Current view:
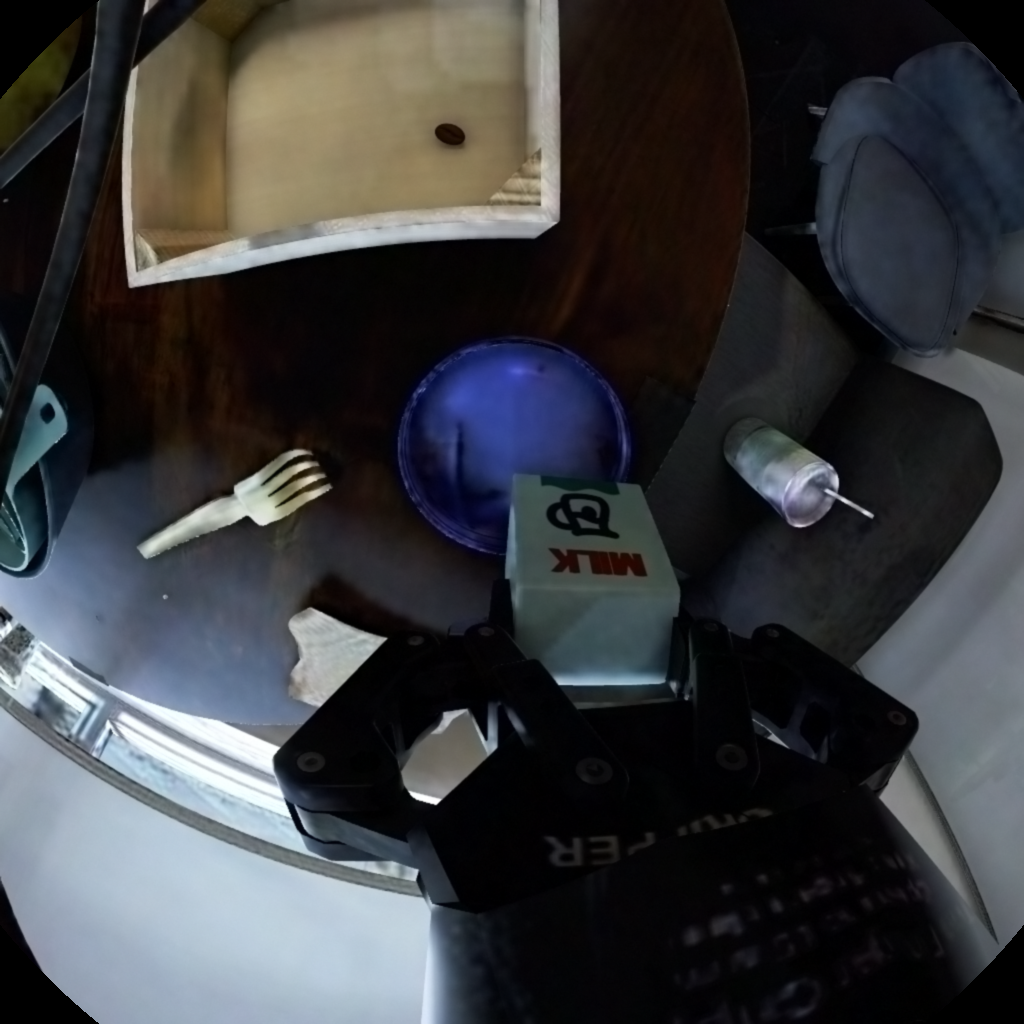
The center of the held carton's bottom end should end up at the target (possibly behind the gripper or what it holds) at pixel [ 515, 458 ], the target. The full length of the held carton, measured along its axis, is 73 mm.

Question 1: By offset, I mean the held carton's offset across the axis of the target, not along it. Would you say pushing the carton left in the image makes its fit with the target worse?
No
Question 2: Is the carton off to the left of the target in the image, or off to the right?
It's off to the right.
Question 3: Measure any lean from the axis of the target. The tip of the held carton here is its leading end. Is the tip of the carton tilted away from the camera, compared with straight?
No
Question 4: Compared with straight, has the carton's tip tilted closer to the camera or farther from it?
Closer to the camera.
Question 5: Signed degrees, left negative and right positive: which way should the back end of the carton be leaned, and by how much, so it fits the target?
+3.6°
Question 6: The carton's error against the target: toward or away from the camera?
Away
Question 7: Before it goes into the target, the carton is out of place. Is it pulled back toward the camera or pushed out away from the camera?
Pushed out
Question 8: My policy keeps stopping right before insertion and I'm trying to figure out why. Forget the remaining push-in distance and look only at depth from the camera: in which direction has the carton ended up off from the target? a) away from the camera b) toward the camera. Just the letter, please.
a
